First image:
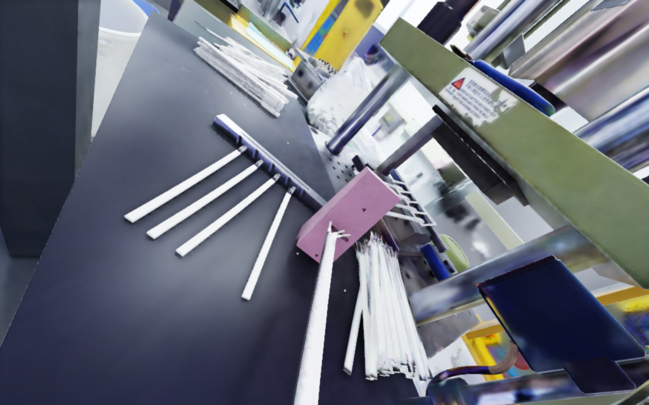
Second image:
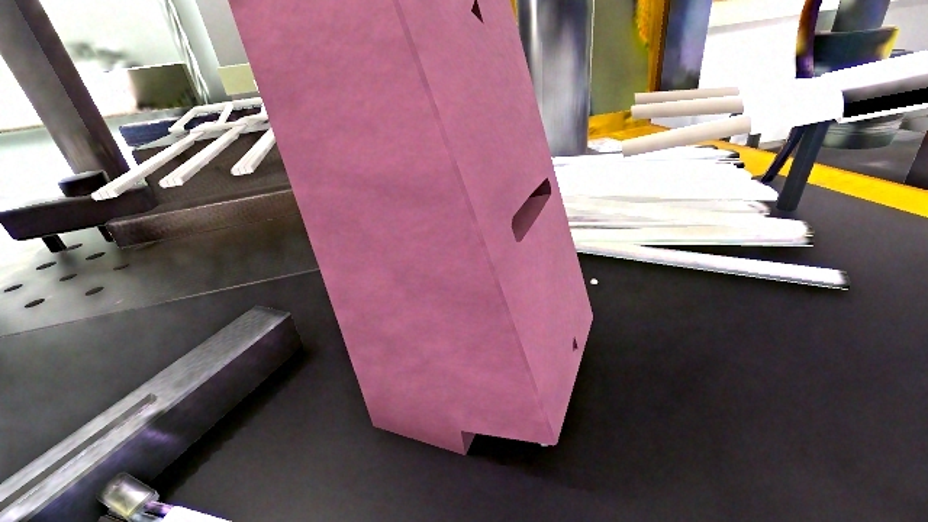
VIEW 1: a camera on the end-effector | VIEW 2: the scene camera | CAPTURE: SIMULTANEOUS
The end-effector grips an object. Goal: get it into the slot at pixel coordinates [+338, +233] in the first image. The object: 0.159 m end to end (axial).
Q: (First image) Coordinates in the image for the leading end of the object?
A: [340, 228]
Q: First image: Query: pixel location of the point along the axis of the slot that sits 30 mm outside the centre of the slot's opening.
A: [338, 249]
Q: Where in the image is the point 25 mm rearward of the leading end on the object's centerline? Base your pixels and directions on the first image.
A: [339, 243]
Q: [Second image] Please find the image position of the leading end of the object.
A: [630, 121]
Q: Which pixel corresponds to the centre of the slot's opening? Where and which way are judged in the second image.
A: [534, 205]
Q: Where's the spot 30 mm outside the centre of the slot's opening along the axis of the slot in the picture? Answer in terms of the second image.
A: [707, 174]
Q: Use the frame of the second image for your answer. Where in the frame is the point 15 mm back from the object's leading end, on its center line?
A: [761, 90]
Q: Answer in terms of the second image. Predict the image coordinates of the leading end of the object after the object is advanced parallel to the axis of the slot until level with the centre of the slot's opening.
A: [497, 157]
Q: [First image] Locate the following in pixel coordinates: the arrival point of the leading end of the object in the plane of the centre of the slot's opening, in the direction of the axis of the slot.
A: [340, 219]
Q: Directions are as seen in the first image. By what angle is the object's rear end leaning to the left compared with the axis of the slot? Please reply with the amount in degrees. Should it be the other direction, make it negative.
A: 1
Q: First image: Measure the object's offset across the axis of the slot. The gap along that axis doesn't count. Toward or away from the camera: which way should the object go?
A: Away from the camera
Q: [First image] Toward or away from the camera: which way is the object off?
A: Toward the camera
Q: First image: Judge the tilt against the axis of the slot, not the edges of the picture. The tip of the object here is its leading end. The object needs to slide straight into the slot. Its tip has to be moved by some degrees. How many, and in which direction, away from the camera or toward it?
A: 2 degrees, away from the camera.
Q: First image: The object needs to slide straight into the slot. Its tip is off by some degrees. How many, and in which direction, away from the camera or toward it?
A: 2 degrees, toward the camera.
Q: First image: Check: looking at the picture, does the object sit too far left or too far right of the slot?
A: Too far right
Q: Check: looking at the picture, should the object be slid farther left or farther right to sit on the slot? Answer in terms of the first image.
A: Farther left
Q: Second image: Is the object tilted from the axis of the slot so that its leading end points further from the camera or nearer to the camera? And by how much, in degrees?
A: 1° nearer
